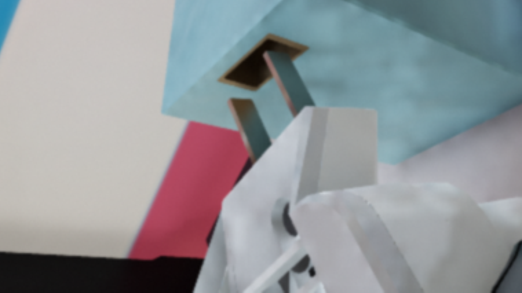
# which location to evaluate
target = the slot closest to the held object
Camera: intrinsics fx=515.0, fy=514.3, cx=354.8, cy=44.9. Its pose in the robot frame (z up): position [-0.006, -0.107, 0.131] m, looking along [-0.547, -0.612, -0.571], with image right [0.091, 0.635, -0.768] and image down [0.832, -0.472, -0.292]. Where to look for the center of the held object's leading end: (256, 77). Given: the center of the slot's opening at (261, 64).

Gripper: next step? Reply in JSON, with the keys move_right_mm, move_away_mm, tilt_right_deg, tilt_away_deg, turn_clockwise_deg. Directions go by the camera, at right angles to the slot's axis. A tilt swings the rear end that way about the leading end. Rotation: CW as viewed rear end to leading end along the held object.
{"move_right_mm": 0.8, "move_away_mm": 2.3, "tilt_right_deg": -21, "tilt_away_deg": 6, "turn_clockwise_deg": -3}

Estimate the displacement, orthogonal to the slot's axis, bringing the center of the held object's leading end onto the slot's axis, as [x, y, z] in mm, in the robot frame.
[0.0, -1.6, -1.8]

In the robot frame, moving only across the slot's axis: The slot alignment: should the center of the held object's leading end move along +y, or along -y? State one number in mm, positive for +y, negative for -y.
-1.6

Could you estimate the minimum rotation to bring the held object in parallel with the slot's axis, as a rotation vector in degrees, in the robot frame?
[0, -15, -16]

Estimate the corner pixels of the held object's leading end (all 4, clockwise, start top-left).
(265, 49), (288, 52), (248, 102), (226, 101)

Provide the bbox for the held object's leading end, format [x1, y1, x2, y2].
[226, 49, 288, 102]

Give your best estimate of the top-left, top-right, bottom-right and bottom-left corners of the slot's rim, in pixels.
(223, 78), (267, 38), (302, 50), (256, 87)

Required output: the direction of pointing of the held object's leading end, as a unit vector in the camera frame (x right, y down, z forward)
[-0.45, -0.72, 0.52]

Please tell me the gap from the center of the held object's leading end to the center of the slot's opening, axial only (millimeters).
4.1 mm

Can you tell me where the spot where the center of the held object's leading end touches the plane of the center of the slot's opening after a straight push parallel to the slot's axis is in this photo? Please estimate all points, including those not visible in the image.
(257, 58)
